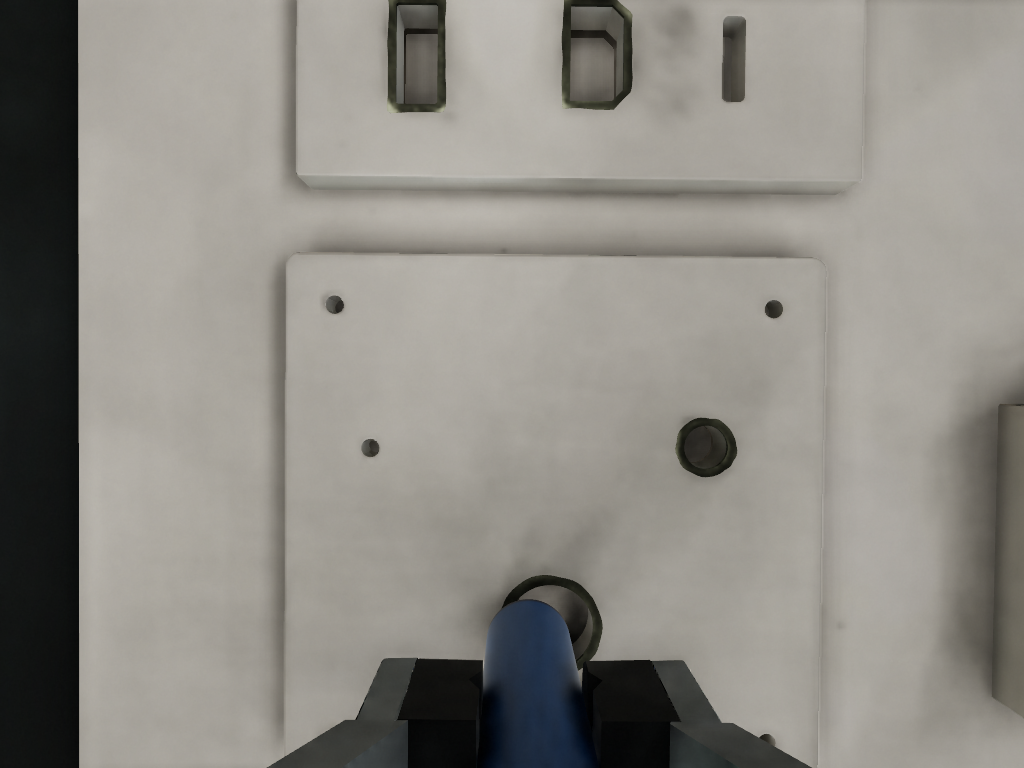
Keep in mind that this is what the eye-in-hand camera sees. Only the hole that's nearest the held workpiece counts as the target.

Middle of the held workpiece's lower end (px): [528, 639]
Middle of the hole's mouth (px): [550, 628]
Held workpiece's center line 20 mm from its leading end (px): [532, 698]
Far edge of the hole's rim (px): [554, 671]
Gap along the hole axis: 7.9 mm
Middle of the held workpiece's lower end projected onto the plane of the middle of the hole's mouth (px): [526, 621]
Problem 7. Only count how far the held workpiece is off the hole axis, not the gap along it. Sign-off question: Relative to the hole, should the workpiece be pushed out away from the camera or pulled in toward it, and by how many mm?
Out away from the camera, 1.9 mm
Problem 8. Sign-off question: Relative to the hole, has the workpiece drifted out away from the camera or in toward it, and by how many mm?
In toward the camera, 1.9 mm
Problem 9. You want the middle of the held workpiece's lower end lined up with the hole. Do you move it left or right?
Right
